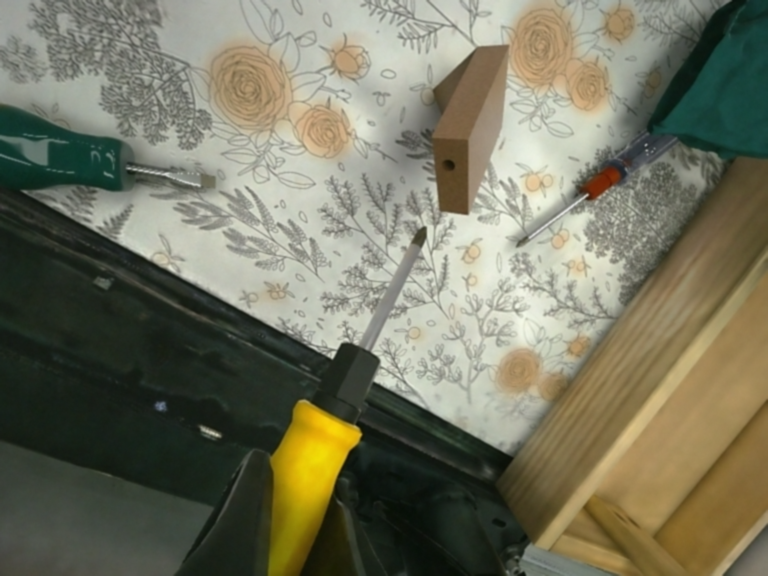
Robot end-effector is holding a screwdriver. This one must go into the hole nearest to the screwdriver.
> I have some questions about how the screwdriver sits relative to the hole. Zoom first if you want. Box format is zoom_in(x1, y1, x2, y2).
zoom_in(340, 130, 520, 310)
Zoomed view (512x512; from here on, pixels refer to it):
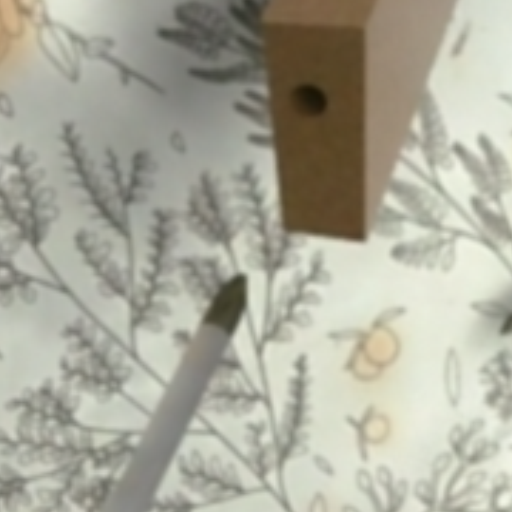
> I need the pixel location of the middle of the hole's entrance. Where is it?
[308, 100]
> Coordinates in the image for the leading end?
[243, 275]
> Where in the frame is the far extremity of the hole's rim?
[301, 115]
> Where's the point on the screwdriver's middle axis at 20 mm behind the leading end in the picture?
[172, 416]
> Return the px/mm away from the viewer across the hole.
6.3
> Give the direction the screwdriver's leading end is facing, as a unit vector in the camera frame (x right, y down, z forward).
[0.43, -0.83, 0.37]
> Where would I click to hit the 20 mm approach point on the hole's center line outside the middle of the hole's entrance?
[257, 212]
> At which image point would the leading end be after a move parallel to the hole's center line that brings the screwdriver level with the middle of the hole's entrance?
[318, 106]
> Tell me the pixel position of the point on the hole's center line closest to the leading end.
[231, 269]
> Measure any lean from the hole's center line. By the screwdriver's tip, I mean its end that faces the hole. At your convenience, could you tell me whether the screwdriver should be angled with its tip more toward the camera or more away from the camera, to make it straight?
Away
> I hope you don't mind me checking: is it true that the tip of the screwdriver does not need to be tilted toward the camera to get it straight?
Yes
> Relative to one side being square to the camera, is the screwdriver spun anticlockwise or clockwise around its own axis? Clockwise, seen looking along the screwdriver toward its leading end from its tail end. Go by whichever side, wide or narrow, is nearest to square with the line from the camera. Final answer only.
Anticlockwise
